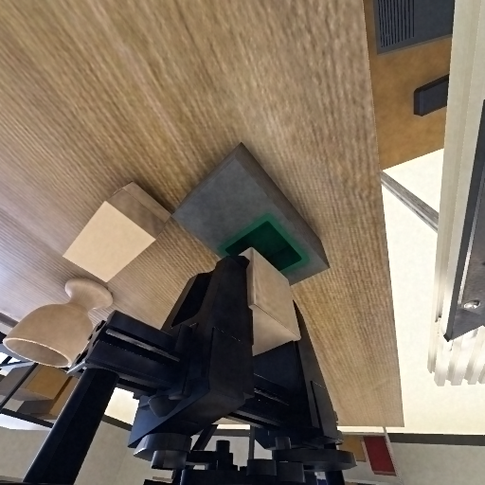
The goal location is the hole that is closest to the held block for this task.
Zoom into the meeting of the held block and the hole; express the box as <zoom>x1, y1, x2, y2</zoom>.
<zoom>150, 160, 350, 360</zoom>
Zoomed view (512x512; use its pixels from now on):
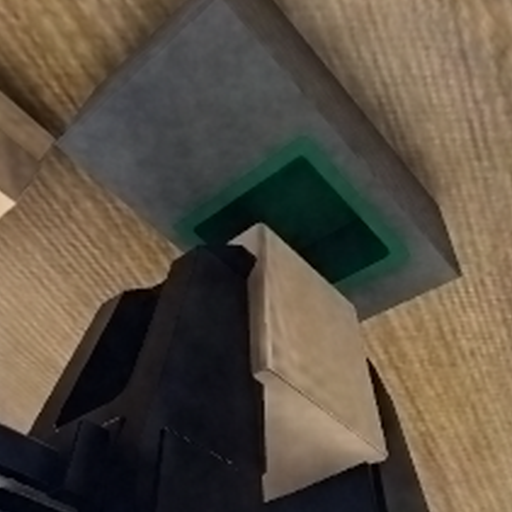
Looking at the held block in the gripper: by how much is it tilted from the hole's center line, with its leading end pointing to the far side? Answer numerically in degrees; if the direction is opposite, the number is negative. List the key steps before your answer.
If it were straight, the held block would be seen about 48° from end-on
It's seen about 48° from end-on
Its back end leans 48 - 48 = 0°
So: 0
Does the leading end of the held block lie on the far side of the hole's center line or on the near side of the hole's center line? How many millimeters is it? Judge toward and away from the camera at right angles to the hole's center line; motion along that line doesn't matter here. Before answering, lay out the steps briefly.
Leading end at (253, 301), hole at (290, 241)
Gap along the axis ≈ 14.8 mm
Pushed straight in, it lands at (258, 251)
Its miss has a component of 12.6 px to the far side
Scale that way ≈ 3.45 px/mm
Offset = 12.6 / 3.45 = 3.7 mm
So: Far side, 3.7 mm
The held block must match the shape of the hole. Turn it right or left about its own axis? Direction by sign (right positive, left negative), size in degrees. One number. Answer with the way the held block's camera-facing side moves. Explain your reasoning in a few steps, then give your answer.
Across its leading end, its midline runs from (200, 332) to (312, 266)
Matched to the hole, that would run from (200, 333) to (312, 266)
So it's rolled about 0°
So: 0
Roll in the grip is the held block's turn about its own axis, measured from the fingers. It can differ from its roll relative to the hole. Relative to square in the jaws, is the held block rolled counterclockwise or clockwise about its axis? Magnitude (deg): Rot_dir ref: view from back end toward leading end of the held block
Clockwise, 1°
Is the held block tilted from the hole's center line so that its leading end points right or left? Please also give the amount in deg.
Left, 5°
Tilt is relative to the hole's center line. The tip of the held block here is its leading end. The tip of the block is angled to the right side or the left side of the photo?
It is angled to the left side.
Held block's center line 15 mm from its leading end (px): (254, 366)
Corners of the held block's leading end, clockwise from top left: (147, 295), (261, 219), (357, 308), (247, 365)
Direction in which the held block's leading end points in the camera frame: [0.01, -0.61, 0.79]
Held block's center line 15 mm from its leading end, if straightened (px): (246, 365)
